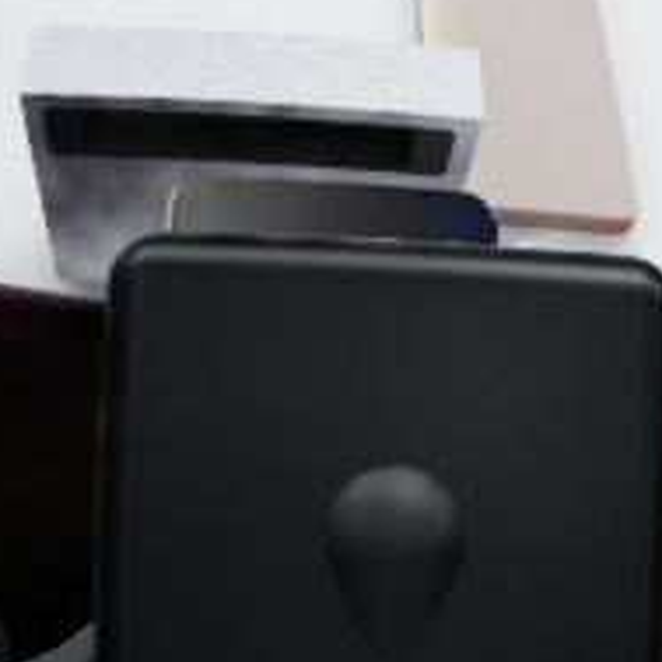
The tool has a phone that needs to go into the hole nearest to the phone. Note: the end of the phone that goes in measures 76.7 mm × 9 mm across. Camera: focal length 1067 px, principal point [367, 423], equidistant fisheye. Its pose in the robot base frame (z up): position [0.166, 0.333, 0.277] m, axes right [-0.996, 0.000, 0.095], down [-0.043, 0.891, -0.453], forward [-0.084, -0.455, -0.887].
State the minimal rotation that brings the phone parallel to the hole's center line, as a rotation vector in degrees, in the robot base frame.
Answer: [7, 0, 0]
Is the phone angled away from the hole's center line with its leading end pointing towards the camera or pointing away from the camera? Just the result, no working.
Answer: towards
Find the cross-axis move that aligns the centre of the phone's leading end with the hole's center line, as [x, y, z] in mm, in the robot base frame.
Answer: [21.7, 0.0, -1.1]
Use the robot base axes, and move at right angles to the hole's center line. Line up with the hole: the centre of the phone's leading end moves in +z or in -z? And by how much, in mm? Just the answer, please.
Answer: -z, 1.1 mm
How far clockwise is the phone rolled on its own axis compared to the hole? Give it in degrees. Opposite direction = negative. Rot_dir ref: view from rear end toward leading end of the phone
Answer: -0.5
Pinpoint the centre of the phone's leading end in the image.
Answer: [334, 189]
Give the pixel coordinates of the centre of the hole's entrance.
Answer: [247, 139]
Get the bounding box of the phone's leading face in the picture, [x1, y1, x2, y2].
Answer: [181, 171, 489, 210]
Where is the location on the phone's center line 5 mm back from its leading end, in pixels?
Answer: [334, 207]
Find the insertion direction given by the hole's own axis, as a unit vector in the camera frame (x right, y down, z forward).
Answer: [0.00, -0.89, 0.45]
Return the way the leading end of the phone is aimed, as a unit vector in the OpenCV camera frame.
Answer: [0.02, -0.94, 0.34]
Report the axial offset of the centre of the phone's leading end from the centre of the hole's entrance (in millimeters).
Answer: 15.5 mm
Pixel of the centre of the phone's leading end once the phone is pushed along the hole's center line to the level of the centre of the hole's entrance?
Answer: [336, 141]
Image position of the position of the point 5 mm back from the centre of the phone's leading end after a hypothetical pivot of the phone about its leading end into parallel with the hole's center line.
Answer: [334, 206]
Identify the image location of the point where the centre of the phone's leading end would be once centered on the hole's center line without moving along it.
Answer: [243, 188]
